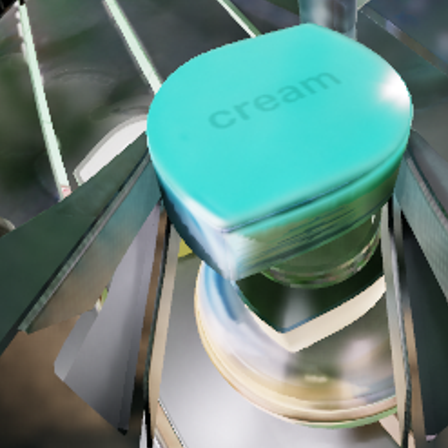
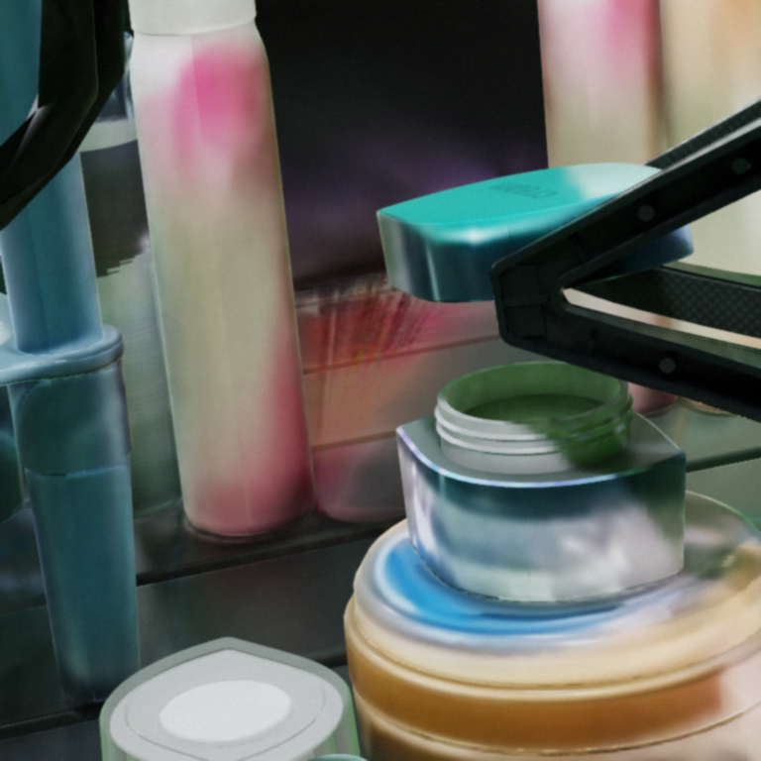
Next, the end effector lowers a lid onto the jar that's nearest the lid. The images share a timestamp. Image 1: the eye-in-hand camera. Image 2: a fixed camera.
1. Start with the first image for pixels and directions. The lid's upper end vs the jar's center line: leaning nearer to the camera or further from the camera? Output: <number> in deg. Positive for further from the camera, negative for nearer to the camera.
7
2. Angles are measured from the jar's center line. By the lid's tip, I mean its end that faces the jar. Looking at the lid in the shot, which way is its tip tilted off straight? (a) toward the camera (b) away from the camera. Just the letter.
a
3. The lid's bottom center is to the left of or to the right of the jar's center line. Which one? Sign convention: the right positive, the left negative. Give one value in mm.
-4
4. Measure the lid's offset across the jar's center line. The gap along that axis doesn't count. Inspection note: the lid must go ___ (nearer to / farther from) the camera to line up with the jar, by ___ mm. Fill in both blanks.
Farther from, 3 mm
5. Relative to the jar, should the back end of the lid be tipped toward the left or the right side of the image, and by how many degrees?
Toward the left side, 6 degrees
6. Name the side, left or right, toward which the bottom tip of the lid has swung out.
left
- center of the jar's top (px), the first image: (307, 206)
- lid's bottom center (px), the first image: (280, 156)
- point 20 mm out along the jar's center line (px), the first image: (300, 157)
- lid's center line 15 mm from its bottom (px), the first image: (279, 98)
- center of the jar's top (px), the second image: (532, 391)
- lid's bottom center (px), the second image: (537, 270)
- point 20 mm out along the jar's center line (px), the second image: (525, 288)
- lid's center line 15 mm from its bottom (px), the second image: (522, 189)
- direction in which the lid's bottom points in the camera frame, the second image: [0.19, 0.96, 0.20]
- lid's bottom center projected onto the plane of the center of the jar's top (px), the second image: (545, 398)
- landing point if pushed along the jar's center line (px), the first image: (291, 218)
